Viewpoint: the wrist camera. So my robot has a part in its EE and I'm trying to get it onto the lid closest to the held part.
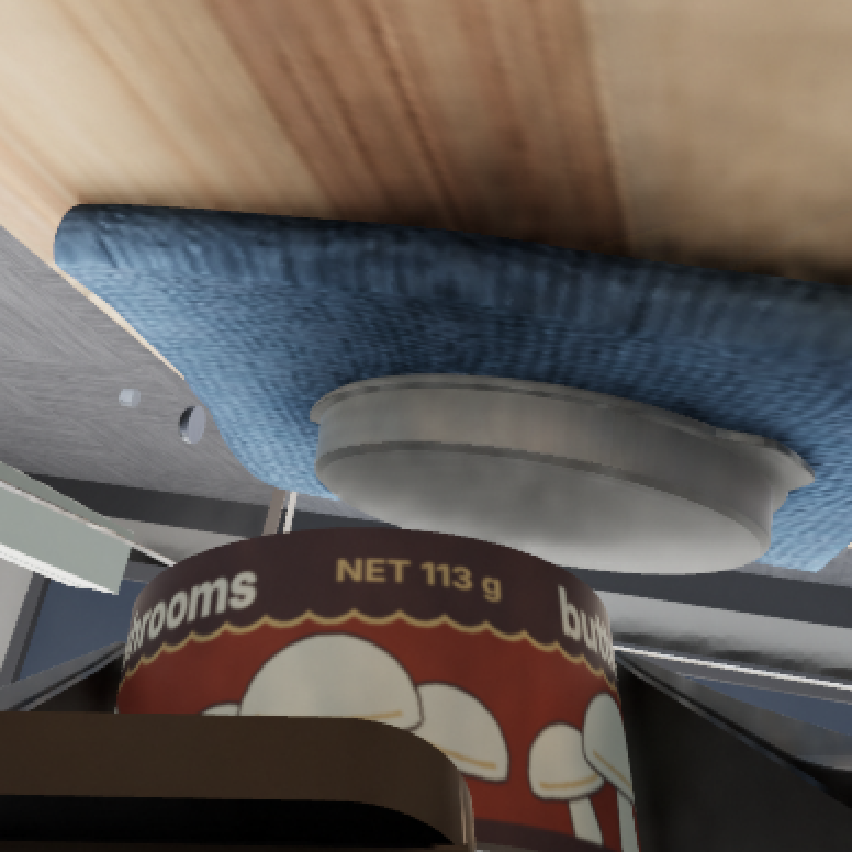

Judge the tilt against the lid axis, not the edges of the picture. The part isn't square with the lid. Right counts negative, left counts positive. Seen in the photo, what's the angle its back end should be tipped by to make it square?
10°

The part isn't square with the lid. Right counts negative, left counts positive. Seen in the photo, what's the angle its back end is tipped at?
-10°

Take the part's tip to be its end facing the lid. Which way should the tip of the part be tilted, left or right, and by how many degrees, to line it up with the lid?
Right, 10 degrees

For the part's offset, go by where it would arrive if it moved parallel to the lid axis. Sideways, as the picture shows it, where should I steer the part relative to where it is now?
Further right

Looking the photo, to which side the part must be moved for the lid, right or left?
Right

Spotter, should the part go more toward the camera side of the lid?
Yes

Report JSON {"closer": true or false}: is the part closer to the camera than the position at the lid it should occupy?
{"closer": false}

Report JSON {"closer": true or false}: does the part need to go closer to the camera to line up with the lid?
{"closer": true}

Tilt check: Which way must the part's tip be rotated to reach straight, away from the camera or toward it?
The tip must be rotated 14° toward the camera.

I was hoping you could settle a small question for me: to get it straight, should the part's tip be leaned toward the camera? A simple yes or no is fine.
Yes

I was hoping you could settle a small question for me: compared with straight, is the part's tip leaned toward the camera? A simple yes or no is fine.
No
